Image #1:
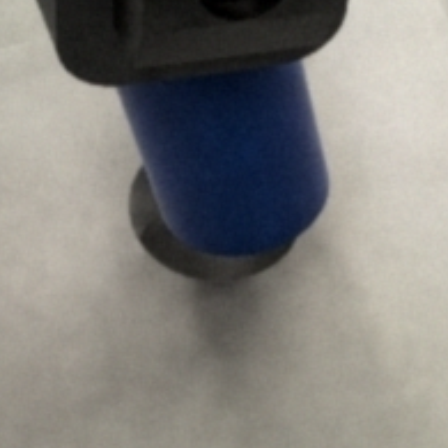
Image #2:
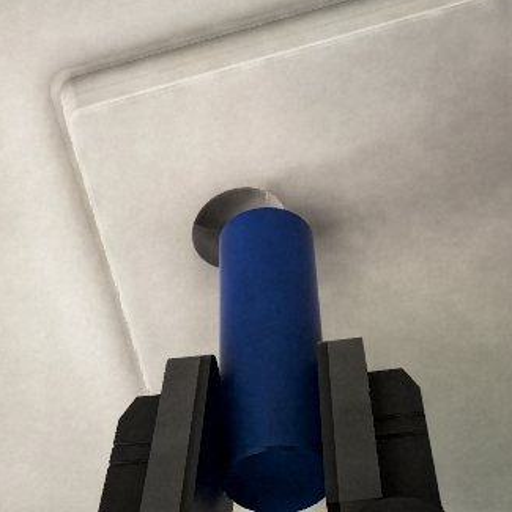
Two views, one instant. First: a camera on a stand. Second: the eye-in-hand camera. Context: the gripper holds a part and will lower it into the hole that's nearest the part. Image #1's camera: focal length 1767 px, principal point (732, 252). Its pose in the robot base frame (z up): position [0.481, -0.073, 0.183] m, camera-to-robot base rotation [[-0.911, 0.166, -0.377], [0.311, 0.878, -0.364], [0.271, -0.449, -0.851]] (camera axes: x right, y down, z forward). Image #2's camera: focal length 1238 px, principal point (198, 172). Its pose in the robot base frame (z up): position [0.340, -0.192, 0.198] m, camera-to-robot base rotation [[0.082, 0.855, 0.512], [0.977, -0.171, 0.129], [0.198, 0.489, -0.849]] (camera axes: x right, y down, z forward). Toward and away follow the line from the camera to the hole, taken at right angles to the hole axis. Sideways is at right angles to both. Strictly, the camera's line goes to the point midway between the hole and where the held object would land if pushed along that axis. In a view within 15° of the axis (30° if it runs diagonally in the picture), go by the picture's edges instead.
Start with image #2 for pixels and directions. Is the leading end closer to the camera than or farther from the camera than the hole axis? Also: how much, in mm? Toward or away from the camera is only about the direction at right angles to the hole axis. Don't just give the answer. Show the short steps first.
Image #2: leading end at (266, 240), hole at (240, 229)
Image #1: leading end at (245, 193), hole at (218, 204)
Let g be the gap along the axis, d the offset away from image #2's camera, and s the offset to the right in image #2
s ≈ 3.4 mm
In image #2 it looks 3.4 mm out along the axis: 0.57 g + 0.82 d - 0.01 s = 3.4
In image #1 it looks 1.3 mm out along the axis: 0.47 g - 0.44 d - 0.76 s = 1.3
Solving: g = 7.4 mm, d = -0.9 mm
Final answer: closer, 0.9 mm
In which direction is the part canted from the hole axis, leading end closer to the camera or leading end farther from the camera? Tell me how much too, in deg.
closer, 6°
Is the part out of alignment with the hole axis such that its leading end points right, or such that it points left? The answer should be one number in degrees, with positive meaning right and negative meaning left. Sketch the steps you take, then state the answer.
Leading end at (266, 240)
30 mm back along its center line: (272, 377)
If it were straight, that would be at (315, 347)
The difference has a component of 51.7 px left
At about 6.66 px/mm, that's 51.7 / 6.66 = 7.8 mm
Its back end leans asin(7.8 / 30) = 15° that way, so its leading end points right
Final answer: 15
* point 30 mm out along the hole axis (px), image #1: (225, 39)
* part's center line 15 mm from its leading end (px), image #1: (215, 88)
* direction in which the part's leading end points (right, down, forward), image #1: [-0.04, 0.60, 0.80]
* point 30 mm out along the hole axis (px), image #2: (284, 331)
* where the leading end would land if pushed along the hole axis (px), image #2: (256, 217)
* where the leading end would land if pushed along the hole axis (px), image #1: (243, 227)
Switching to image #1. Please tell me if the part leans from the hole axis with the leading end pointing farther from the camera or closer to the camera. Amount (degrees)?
closer, 10°
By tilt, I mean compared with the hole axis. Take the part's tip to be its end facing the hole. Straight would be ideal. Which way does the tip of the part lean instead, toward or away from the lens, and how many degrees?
Toward the lens, 10°
